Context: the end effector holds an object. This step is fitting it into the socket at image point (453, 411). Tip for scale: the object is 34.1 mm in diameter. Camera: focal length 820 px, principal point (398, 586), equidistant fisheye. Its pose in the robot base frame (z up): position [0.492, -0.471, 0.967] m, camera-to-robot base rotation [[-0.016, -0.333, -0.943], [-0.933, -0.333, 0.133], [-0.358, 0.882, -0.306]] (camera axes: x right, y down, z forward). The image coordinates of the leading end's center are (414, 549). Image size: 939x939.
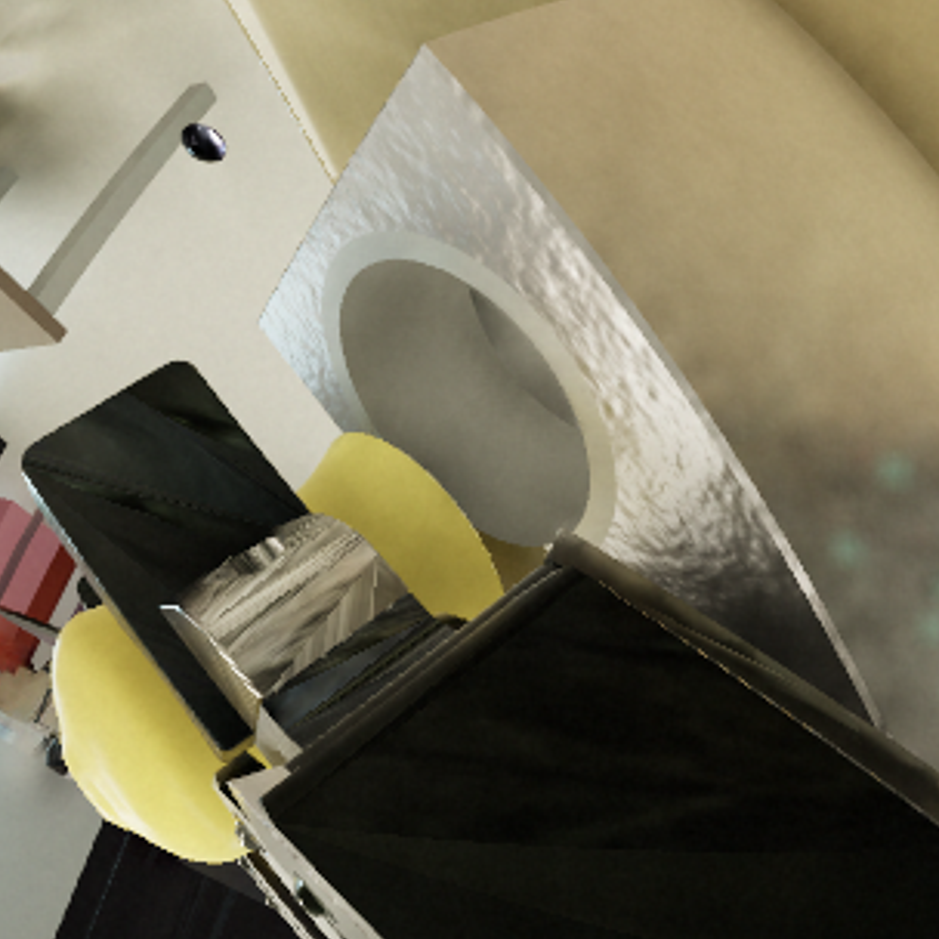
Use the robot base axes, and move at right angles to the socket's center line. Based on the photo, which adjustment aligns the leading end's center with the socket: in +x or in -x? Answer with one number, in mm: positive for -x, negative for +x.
-23.0

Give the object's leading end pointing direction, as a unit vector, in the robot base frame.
[-0.17, -0.46, -0.87]

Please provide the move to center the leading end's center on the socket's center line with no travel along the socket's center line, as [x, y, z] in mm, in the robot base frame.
[23.0, 0.3, -3.6]

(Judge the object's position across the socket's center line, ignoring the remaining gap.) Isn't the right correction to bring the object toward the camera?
Yes

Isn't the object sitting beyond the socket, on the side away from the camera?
Yes

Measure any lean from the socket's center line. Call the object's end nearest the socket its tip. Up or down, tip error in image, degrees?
Down 4.2°

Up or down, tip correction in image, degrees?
Up 4.2°
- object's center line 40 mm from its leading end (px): (150, 742)
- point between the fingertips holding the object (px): (120, 492)
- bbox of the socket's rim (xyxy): [339, 259, 590, 546]
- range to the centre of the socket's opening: 8.6 cm
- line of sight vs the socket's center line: 58.7°
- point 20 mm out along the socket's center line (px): (309, 523)
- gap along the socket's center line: 4.4 mm
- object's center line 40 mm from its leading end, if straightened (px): (166, 762)
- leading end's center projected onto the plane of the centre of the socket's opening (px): (438, 529)
